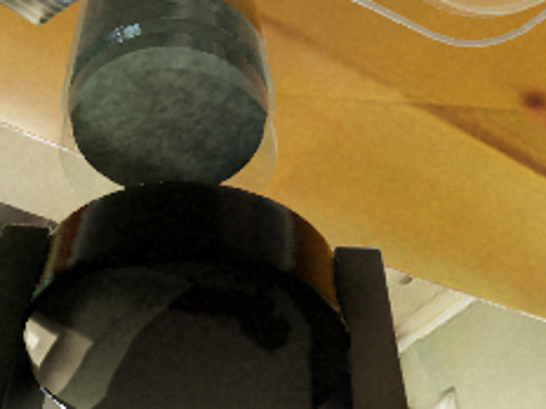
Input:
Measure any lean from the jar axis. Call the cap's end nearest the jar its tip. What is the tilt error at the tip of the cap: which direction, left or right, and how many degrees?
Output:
Right, 4°

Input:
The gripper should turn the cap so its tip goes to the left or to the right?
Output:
So the tip goes to the left.

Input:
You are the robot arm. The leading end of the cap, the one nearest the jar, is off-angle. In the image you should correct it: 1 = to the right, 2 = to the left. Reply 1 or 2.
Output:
2

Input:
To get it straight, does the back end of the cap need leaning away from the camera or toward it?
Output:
Away from the camera

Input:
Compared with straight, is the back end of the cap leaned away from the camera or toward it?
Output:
Toward the camera

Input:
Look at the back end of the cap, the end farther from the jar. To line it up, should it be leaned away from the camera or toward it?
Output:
Away

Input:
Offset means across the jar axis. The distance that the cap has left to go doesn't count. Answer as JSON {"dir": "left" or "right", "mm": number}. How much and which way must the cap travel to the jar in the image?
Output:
{"dir": "left", "mm": 2.9}
